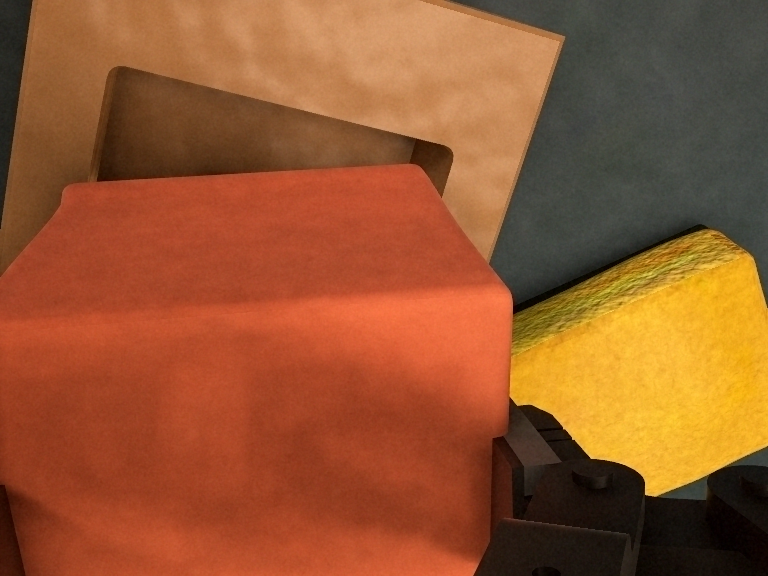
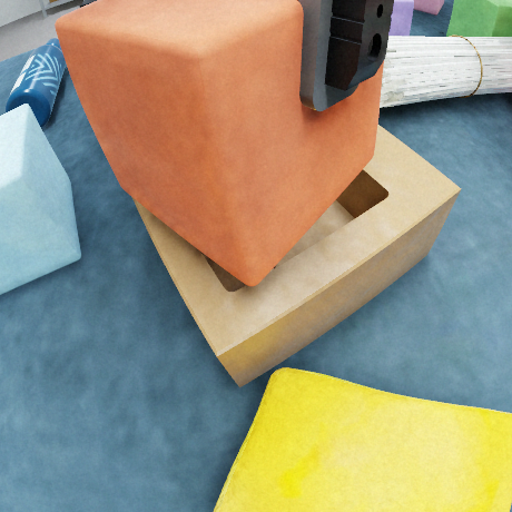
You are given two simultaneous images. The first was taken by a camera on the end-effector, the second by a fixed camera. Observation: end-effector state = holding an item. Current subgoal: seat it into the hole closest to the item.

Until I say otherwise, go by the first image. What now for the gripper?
Swing the item's back end 3° right, pivoting on its leading end. Twist it 17° clockwise, as seen from its back end. Shift the item 9 mm towards the camera. Then guide it straight in.
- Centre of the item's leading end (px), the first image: (260, 331)
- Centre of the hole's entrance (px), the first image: (252, 271)
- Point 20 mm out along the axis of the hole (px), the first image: (257, 307)
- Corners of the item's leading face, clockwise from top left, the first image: (64, 181), (420, 161), (423, 456), (115, 485)
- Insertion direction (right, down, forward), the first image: [-0.19, -0.38, 0.91]
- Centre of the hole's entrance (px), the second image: (263, 178)
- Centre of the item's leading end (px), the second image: (245, 173)
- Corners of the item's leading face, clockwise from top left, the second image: (122, 189), (242, 104), (374, 158), (253, 292)
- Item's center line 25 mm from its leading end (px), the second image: (235, 117)
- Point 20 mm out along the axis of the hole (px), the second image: (259, 141)
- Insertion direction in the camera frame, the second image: [0.03, 0.66, 0.75]
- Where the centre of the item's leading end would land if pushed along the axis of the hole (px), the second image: (248, 193)
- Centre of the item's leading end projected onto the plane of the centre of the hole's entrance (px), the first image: (257, 310)
